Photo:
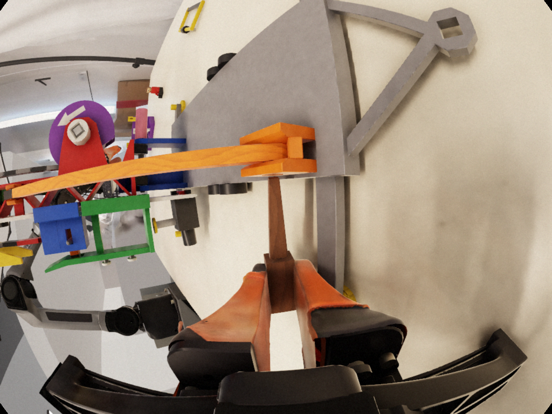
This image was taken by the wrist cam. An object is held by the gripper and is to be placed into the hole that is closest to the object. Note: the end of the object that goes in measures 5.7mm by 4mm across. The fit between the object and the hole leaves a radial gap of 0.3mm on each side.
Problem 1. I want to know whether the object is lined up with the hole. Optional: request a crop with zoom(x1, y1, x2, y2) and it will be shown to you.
zoom(220, 160, 320, 260)
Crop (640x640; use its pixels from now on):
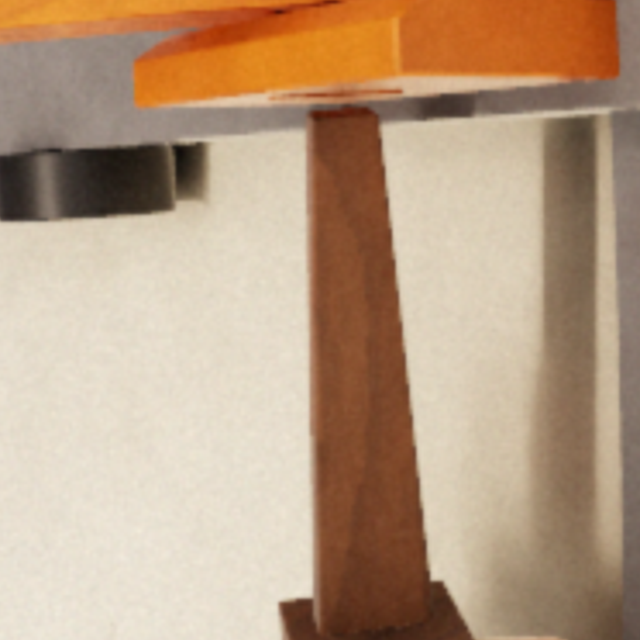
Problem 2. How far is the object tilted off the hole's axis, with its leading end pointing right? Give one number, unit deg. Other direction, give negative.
0
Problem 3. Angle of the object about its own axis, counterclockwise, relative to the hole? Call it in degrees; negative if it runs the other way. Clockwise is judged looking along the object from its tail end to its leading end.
-10
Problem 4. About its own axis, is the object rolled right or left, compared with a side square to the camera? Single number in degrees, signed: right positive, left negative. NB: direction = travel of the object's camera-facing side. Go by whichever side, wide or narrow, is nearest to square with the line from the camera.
+8
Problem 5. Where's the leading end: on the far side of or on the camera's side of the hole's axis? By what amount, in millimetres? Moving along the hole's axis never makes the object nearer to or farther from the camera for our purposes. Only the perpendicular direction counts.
Can't tell exactly from this view: somewhere between 6 mm to the camera's side and 17 mm to the far side. A closer look or another angle would help.
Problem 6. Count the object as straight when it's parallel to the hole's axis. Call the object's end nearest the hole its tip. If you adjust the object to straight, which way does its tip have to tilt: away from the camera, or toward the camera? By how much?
Away from the camera, 9 degrees
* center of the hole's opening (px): (335,92)
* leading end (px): (341,111)
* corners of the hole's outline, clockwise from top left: (273,95), (396,87), (395,90), (278,98)
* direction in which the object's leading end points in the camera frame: [-0.06, -0.97, -0.25]
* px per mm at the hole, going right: 13.6
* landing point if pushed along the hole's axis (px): (340,90)
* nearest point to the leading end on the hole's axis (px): (337,113)
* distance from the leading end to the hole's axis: 3 mm
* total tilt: 9°
